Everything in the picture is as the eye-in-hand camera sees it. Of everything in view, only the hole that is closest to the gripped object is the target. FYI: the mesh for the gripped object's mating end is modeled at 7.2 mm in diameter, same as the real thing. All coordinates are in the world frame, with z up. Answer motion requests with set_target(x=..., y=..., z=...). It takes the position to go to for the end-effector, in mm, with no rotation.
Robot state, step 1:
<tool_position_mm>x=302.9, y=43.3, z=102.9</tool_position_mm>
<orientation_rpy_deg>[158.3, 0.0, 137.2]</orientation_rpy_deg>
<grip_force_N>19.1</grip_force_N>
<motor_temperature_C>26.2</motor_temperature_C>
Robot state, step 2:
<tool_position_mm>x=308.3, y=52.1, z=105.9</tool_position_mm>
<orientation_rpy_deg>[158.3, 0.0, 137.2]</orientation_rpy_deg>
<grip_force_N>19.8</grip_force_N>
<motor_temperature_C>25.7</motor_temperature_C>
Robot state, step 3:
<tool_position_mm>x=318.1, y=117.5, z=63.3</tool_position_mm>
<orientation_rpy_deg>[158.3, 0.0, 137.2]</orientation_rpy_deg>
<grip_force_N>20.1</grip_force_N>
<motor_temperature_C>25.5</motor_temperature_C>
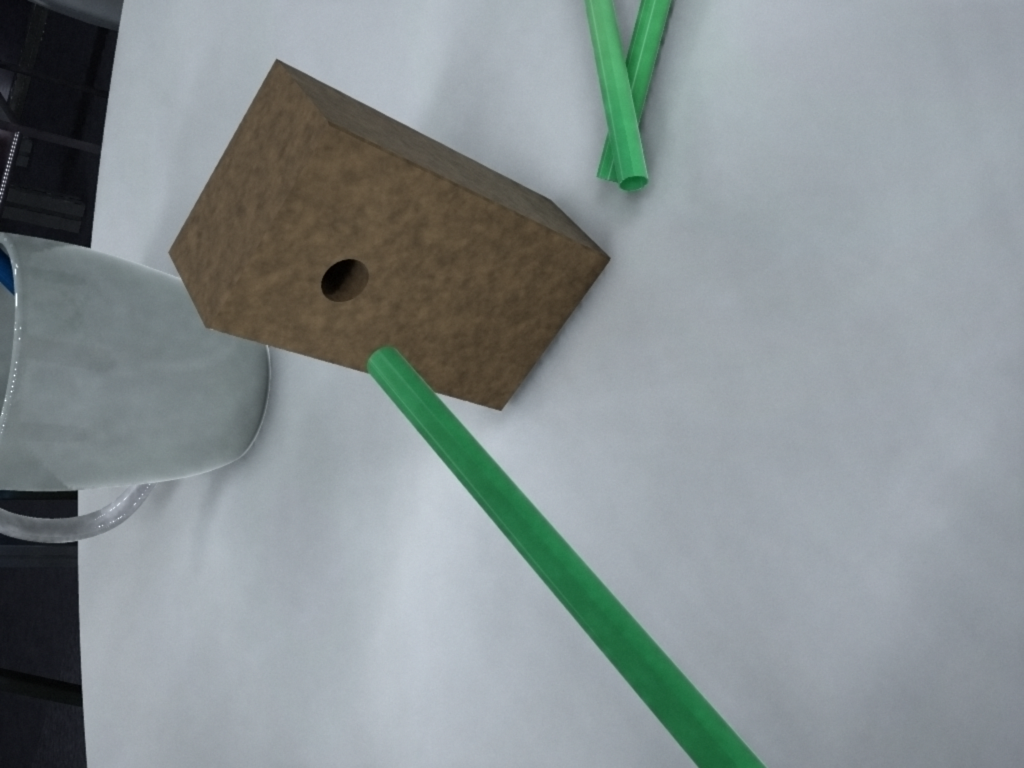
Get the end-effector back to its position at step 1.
set_target(x=302.9, y=43.3, z=102.9)
